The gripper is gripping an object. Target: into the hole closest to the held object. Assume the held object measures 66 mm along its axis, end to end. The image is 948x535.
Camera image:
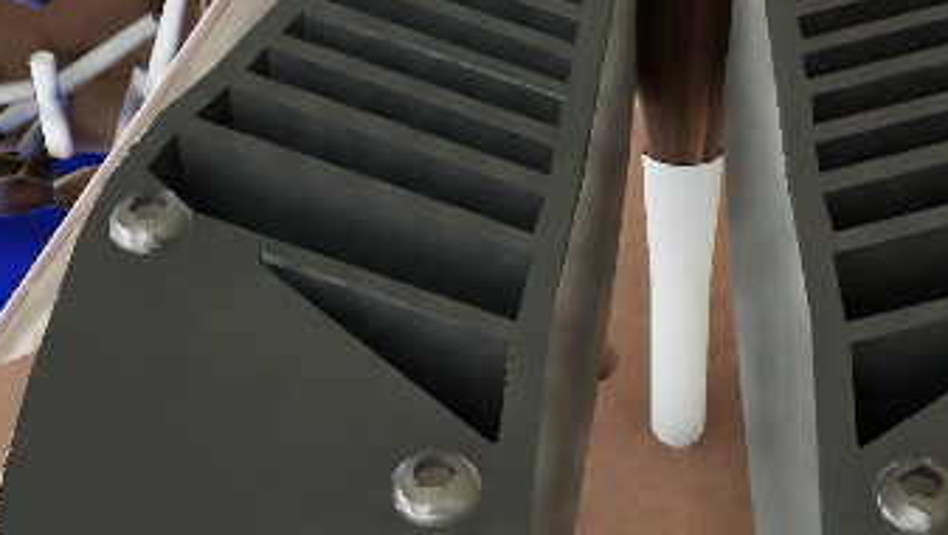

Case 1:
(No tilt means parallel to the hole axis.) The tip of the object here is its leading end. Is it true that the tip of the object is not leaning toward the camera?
Yes
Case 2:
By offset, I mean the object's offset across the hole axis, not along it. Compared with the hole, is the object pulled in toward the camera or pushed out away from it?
Pulled in
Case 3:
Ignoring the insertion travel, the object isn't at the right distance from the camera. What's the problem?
It's too close to the camera.
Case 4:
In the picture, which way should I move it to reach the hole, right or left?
left
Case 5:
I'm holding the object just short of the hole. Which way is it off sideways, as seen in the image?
Right.
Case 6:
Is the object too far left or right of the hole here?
right
